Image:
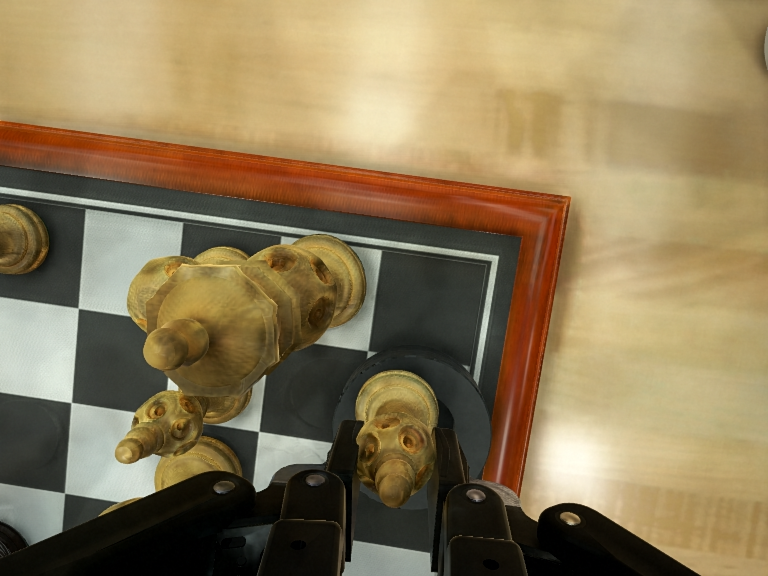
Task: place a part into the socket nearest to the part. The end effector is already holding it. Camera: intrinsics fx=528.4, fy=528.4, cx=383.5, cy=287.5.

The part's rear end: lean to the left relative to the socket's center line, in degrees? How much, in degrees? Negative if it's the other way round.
-1

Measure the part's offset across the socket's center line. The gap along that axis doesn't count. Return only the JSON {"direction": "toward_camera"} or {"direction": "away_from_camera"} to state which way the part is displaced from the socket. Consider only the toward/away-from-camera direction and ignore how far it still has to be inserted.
{"direction": "toward_camera"}

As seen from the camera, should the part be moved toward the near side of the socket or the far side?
far

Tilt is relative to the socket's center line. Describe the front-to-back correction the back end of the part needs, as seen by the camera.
Leaning away from the camera

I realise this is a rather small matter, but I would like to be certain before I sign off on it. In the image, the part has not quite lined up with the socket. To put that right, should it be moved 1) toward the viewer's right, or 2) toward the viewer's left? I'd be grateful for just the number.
1

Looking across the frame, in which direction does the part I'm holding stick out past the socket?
To the left.

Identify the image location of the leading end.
(396, 409)

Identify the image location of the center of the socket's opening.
(411, 434)

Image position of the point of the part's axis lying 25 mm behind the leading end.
(395, 432)

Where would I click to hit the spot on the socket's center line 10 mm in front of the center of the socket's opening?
(411, 445)

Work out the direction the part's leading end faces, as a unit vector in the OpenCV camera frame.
[0.03, -0.05, 1.00]

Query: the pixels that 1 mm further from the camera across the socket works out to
2.7

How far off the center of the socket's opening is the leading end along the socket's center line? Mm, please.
8.0 mm

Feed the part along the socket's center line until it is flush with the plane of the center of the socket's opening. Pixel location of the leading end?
(397, 402)
